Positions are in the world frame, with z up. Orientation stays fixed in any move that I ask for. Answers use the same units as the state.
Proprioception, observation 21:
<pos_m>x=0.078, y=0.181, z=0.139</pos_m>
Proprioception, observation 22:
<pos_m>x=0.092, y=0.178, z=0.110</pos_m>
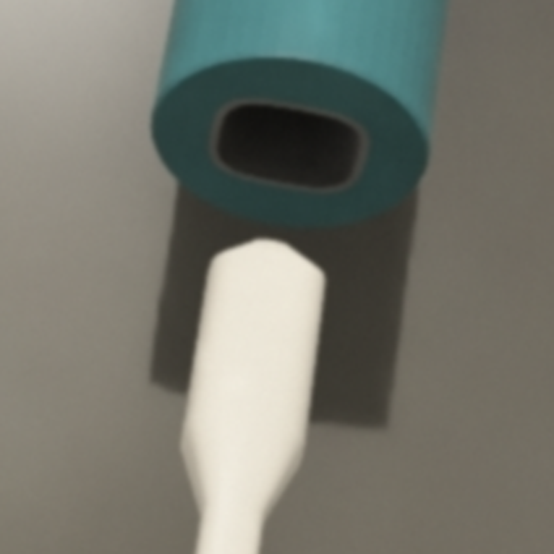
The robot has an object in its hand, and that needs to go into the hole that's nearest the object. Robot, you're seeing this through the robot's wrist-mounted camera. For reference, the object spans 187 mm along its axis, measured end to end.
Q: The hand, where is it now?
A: x=0.092, y=0.178, z=0.110

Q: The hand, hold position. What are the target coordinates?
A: x=0.092, y=0.178, z=0.110

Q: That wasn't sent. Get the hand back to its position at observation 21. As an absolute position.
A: x=0.078, y=0.181, z=0.139
